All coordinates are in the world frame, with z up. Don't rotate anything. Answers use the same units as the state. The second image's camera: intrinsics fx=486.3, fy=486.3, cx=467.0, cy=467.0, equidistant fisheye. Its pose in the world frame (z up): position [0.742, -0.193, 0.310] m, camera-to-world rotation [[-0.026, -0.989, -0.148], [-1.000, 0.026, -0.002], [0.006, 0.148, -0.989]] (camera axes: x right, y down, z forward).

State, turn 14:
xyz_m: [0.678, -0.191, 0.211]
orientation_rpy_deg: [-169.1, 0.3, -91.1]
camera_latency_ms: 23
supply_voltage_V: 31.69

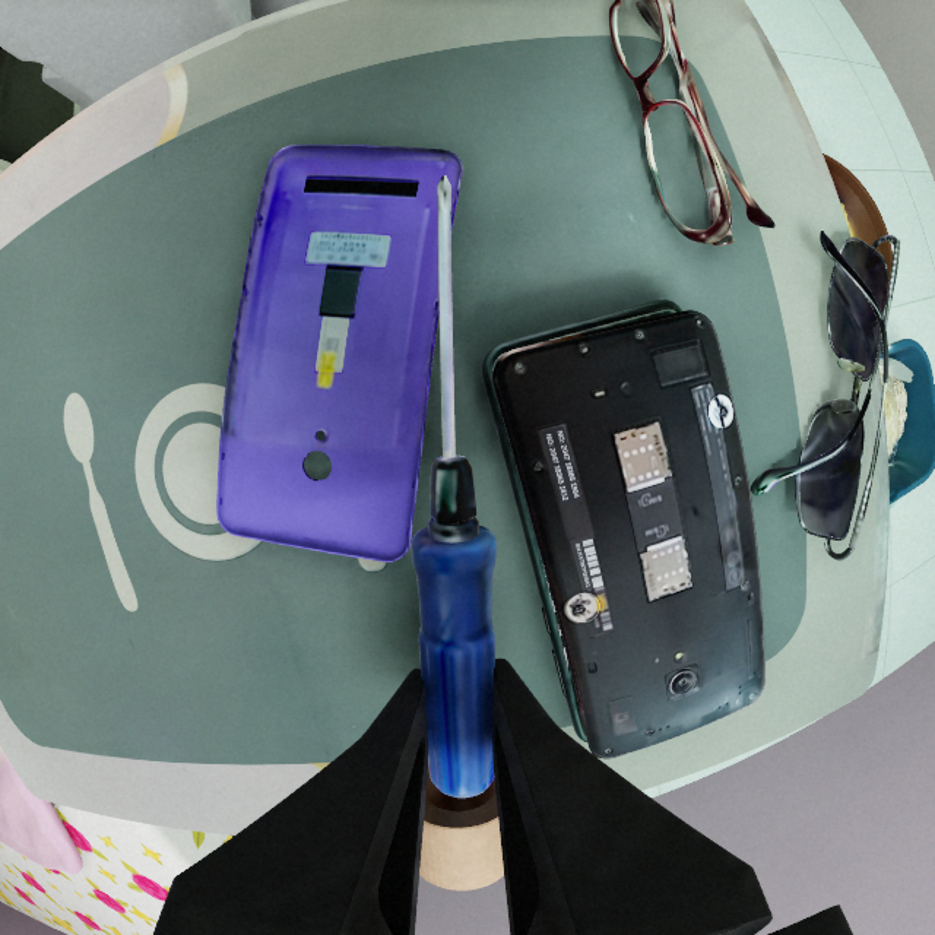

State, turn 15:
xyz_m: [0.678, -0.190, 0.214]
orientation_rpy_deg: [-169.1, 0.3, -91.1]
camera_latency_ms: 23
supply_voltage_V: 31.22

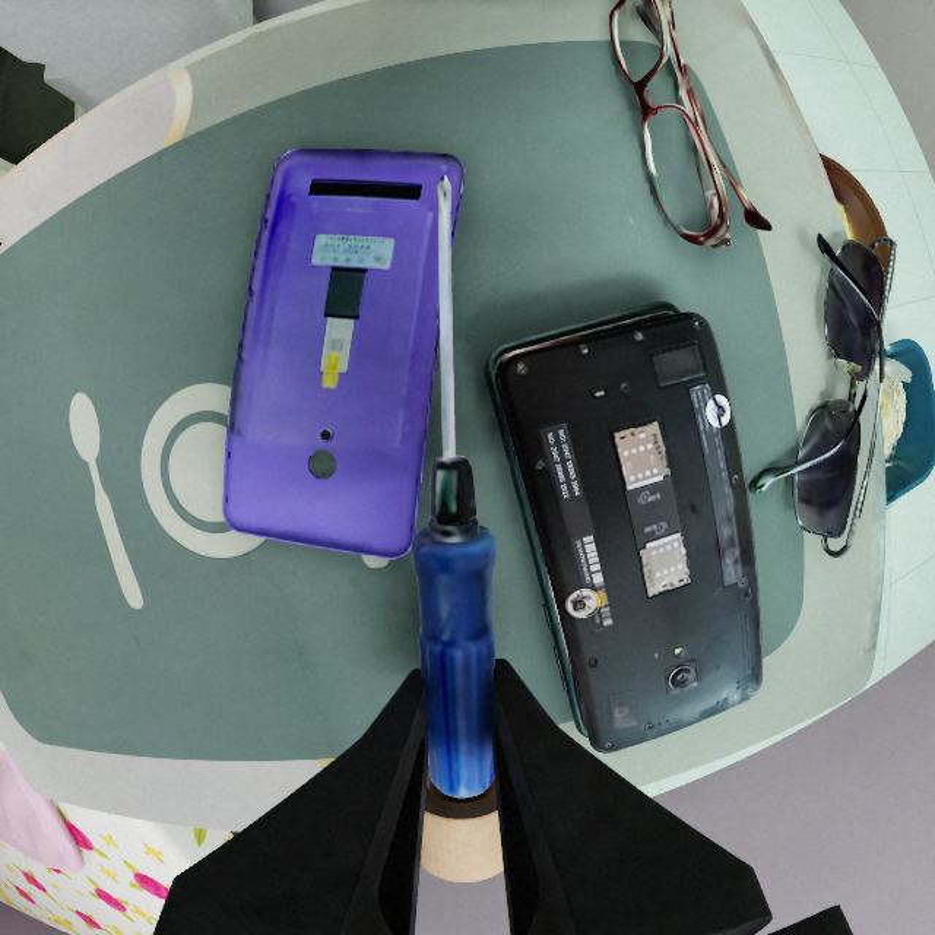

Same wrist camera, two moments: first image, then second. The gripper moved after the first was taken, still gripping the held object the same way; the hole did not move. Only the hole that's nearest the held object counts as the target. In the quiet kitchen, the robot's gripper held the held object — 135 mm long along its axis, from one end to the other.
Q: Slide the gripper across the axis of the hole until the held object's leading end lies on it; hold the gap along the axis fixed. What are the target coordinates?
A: [0.678, -0.189, 0.202]
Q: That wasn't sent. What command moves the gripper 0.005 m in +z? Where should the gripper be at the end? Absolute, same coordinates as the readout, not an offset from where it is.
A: [0.678, -0.190, 0.219]
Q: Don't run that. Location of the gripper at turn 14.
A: [0.678, -0.191, 0.211]
